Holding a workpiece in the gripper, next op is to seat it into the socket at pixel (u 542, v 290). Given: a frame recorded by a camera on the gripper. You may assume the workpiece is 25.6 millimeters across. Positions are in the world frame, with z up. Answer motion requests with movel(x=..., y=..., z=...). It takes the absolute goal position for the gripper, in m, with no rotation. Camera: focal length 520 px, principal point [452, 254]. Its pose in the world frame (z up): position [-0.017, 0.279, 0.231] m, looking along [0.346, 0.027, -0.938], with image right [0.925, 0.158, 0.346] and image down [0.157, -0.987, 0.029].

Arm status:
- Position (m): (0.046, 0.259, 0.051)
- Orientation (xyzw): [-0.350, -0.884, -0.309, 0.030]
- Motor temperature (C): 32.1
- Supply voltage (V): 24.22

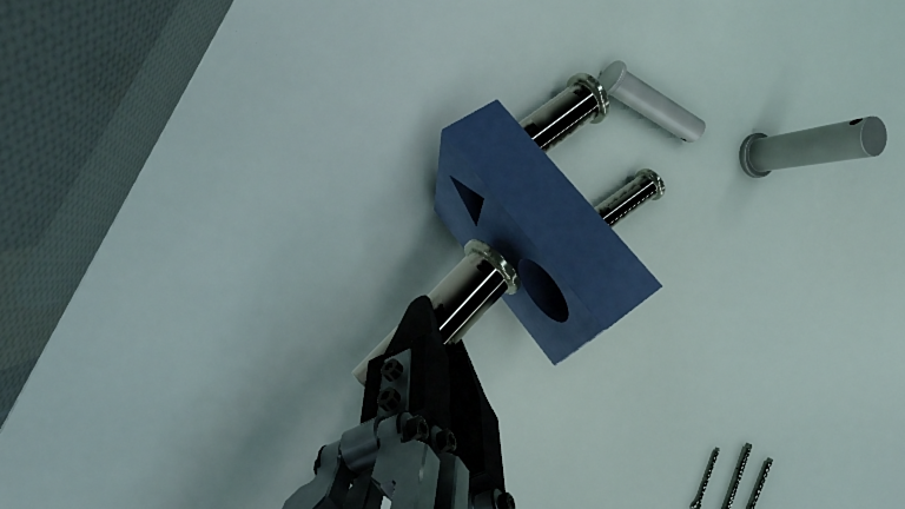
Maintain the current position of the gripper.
movel(x=0.046, y=0.259, z=0.051)
